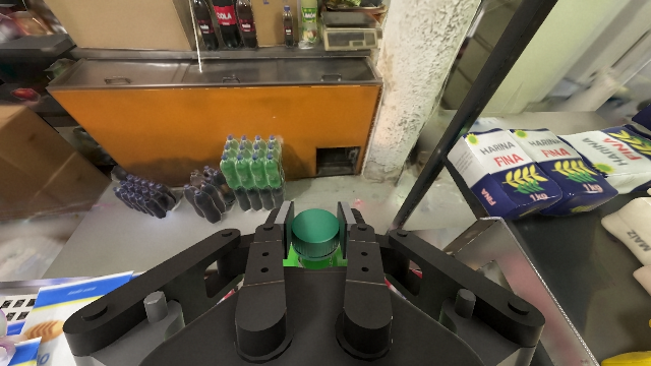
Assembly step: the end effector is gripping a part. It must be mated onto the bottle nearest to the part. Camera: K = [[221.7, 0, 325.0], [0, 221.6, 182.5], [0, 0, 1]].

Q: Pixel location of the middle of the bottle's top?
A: (316, 254)

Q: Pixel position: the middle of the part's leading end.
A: (315, 241)

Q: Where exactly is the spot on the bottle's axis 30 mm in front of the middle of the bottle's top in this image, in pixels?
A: (316, 235)

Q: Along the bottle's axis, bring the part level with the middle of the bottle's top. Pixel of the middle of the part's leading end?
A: (315, 249)

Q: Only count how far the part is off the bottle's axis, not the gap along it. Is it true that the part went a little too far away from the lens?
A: Yes

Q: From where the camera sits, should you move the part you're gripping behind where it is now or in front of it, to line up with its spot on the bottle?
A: In front

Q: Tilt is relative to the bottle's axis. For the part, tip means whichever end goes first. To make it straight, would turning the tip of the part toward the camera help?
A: No
